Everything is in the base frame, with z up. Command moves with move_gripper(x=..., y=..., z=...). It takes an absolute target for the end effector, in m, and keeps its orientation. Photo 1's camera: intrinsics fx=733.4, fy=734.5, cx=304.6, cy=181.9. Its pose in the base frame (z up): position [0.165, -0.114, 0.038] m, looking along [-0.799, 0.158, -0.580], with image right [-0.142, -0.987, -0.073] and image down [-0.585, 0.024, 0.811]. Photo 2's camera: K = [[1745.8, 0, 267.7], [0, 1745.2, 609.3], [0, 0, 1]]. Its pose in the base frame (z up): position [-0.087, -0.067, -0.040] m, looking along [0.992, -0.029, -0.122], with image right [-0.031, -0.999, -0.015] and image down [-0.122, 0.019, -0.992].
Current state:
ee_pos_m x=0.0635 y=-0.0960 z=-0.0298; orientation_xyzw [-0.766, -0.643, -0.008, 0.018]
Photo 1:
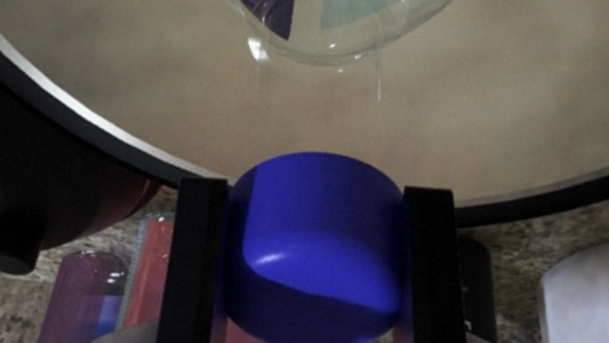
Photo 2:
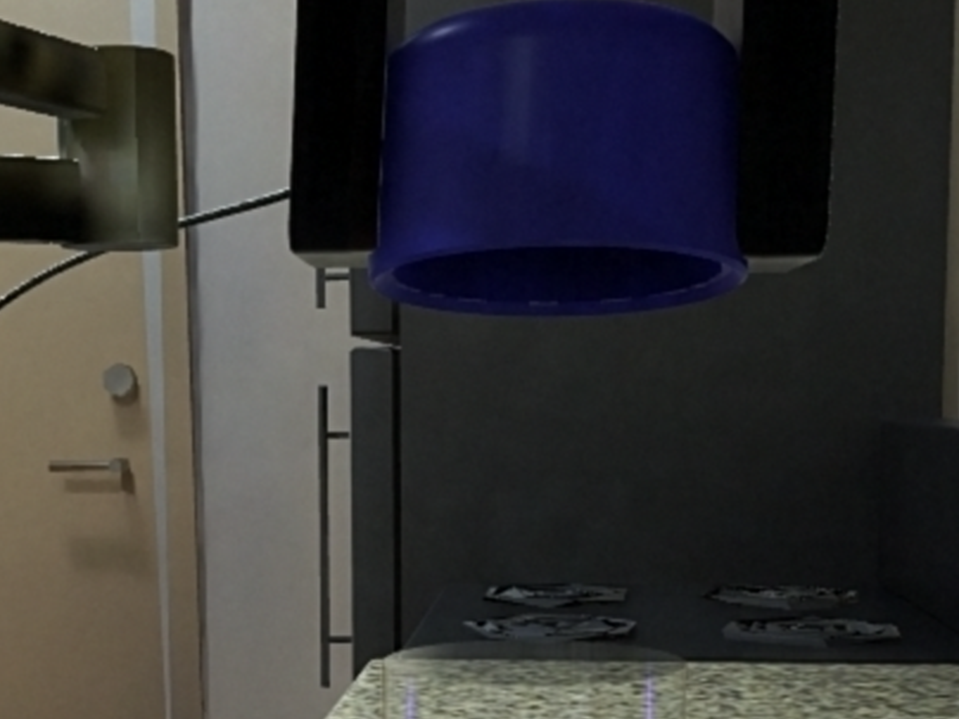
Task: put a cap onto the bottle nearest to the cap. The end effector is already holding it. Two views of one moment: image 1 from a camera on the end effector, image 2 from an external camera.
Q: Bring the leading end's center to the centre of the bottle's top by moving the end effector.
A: move_gripper(x=0.0619, y=-0.0940, z=-0.0613)
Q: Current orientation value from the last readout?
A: [-0.766, -0.643, -0.008, 0.018]
